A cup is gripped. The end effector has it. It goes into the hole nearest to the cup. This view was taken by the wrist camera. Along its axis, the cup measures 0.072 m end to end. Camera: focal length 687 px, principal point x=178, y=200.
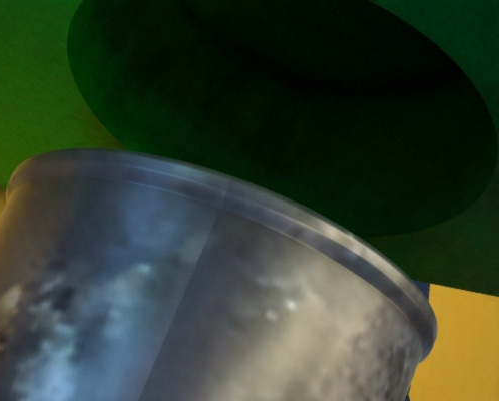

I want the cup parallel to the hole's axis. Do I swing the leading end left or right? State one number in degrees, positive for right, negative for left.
1

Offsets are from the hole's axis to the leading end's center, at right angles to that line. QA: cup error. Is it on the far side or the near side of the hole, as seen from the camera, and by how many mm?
Far side, 5.8 mm
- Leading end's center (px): x=210, y=269
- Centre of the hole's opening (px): x=262, y=126
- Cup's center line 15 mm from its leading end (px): x=174, y=360
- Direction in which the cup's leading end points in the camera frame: [0.36, -0.84, 0.41]
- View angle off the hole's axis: 57°
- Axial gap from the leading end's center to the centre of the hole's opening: 23.8 mm
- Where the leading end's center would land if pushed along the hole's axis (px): x=260, y=146
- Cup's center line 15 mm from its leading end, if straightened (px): x=172, y=359
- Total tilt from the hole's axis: 1°
